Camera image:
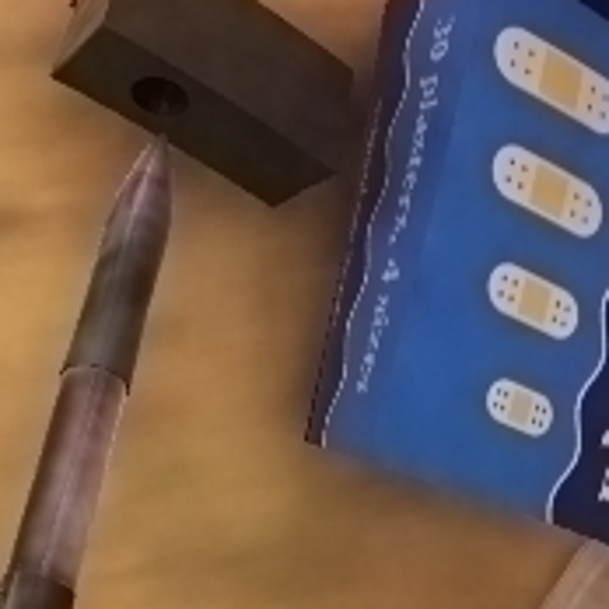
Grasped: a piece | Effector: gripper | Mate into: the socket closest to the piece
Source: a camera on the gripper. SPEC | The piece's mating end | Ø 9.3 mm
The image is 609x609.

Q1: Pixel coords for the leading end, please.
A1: (163, 135)
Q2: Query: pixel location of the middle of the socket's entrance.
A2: (160, 96)
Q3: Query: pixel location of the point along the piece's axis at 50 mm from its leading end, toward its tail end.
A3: (95, 379)
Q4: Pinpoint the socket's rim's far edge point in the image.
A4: (155, 114)
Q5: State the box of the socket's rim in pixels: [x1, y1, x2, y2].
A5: [130, 77, 189, 116]
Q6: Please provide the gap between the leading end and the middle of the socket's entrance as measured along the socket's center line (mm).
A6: 8.7 mm
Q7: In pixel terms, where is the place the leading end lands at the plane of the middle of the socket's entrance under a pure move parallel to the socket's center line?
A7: (172, 100)
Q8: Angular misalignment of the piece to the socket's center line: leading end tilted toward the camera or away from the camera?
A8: away
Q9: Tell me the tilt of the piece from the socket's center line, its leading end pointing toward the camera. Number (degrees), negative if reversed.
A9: -3
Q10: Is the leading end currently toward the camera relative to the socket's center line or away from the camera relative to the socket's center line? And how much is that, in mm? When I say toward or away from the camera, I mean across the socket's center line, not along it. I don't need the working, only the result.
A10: away, 0.1 mm
